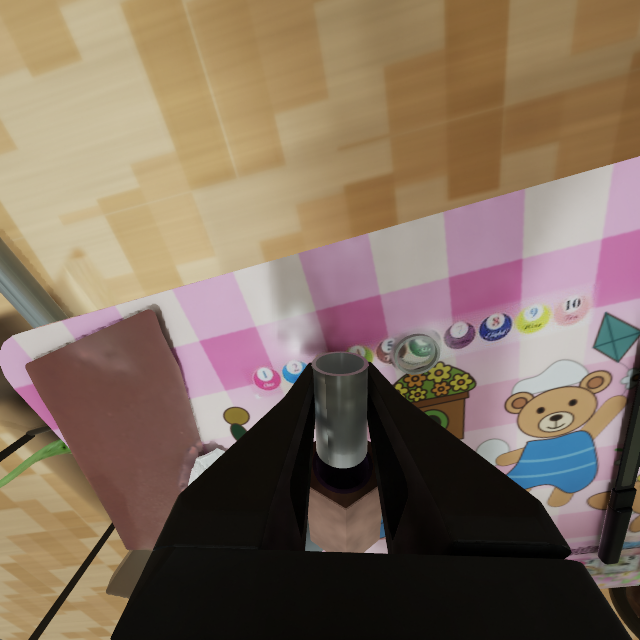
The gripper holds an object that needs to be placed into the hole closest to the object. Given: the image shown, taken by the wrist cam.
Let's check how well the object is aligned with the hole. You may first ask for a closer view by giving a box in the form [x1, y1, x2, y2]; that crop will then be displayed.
[210, 330, 410, 530]
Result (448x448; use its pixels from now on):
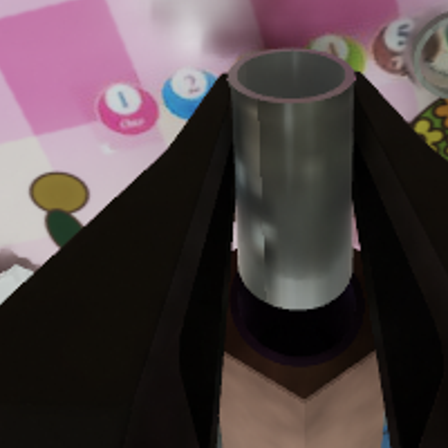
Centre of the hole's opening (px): (296, 295)
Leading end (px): (294, 260)
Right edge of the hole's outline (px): (355, 297)
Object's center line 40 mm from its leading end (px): (291, 103)
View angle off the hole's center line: 36.4 degrees
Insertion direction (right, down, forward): [0.05, 0.92, 0.38]
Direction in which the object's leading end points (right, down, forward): [0.04, 0.97, 0.26]
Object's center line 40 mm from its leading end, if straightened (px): (291, 117)
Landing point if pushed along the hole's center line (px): (295, 281)
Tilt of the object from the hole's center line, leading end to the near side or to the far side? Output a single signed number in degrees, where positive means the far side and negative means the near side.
-7.4
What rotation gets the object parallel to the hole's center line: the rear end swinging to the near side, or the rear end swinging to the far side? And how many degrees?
Near side, 7.4 degrees
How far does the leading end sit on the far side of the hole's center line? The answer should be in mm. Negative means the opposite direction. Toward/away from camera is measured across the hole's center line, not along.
3.5
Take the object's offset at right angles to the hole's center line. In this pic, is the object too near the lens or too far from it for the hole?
Too far
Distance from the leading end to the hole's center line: 3.5 mm
